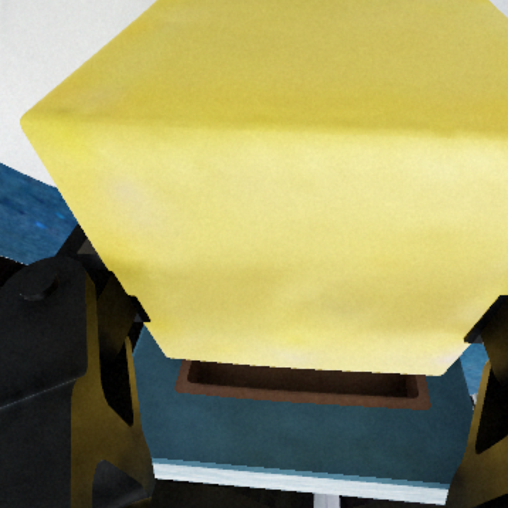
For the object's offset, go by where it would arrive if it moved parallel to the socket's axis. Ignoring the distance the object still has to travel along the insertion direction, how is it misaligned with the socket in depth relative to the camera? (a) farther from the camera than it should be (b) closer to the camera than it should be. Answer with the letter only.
b
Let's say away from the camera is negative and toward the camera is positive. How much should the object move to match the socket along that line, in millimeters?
-7.6 mm
